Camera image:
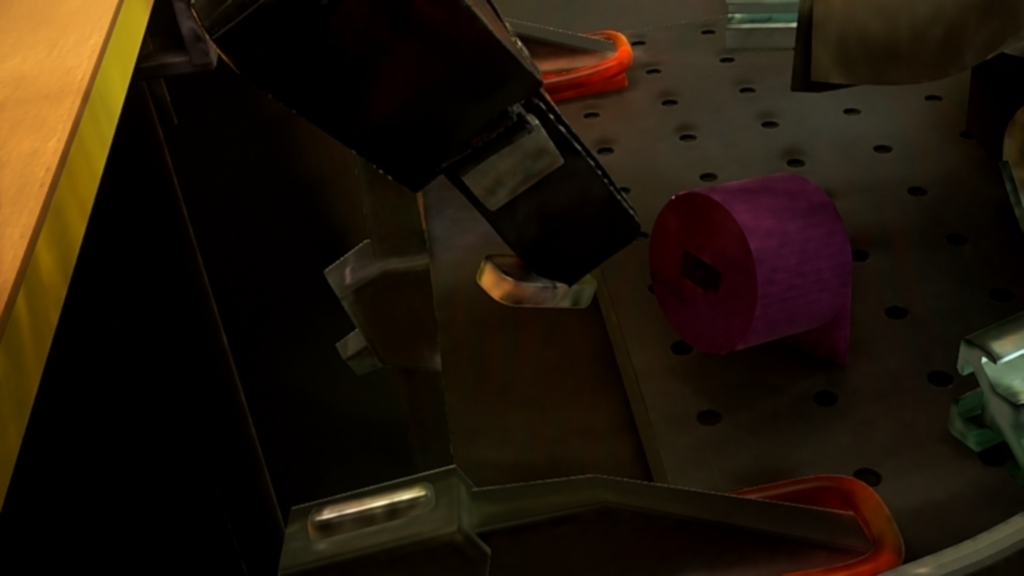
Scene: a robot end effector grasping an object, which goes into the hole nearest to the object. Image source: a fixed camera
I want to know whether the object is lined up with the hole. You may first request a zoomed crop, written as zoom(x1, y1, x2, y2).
zoom(430, 100, 870, 540)
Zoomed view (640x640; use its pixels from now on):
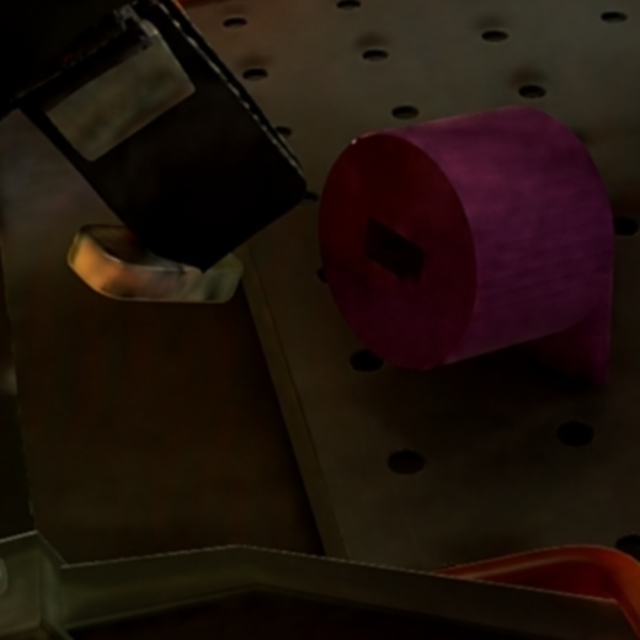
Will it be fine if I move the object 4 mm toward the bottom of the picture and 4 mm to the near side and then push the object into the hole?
Not yet. Tilt the object's tail end 11° toward the bottom of the picture and 13° to the far side, pivoting on its leading end. Turn it 7° counterclockwise, as seen from its tail end. Then make that move, and guide it straight in.
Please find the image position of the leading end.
[222, 266]
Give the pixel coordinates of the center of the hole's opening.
[393, 252]
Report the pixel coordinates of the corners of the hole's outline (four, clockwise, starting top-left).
[368, 214], [425, 250], [418, 290], [362, 253]
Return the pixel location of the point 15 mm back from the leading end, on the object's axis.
[145, 263]
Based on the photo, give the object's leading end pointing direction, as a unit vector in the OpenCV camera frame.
[0.74, 0.03, 0.68]
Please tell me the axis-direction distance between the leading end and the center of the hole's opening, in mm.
27 mm
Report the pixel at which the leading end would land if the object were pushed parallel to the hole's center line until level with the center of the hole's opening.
[371, 232]
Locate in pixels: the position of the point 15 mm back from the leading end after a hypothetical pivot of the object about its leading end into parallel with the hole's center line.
[133, 287]
